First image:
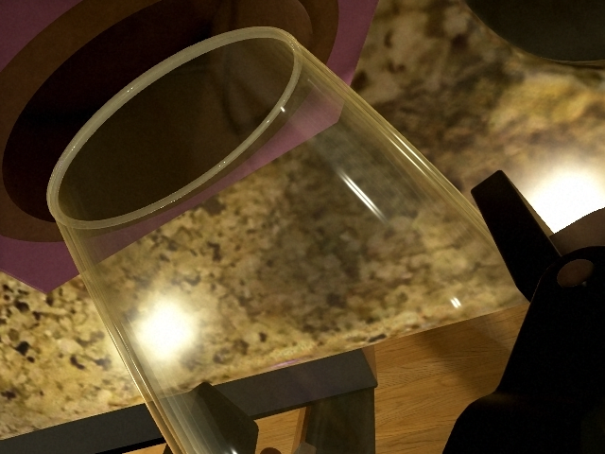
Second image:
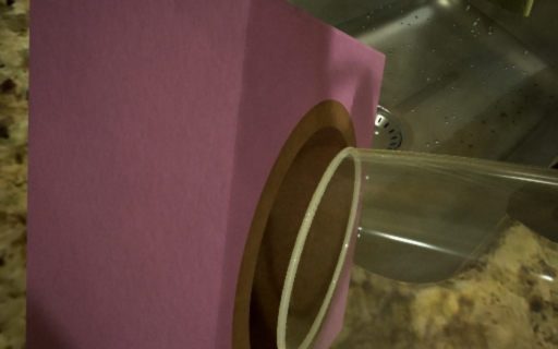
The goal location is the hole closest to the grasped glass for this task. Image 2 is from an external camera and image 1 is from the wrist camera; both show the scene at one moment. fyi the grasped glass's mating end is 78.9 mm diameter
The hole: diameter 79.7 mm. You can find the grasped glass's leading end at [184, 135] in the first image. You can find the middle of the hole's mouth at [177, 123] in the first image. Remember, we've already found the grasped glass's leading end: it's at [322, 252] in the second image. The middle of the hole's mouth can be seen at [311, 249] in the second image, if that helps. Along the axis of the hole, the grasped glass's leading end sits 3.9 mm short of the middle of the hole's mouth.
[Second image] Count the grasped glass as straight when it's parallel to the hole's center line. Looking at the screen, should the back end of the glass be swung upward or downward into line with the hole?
upward
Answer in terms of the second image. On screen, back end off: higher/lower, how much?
Lower, 3°
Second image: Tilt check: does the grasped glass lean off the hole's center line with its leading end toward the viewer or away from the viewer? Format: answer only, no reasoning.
Toward
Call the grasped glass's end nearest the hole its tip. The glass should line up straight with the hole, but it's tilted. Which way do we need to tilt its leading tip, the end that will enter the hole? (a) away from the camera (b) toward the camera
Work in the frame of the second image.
a
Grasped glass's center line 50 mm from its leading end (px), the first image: [312, 304]
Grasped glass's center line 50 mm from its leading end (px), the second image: [491, 307]
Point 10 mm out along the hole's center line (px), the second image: [340, 258]
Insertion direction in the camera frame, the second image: [-0.90, -0.19, 0.40]
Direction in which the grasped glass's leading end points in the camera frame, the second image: [-0.91, -0.25, 0.34]
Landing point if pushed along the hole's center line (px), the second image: [310, 248]
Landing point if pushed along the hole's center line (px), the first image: [175, 123]
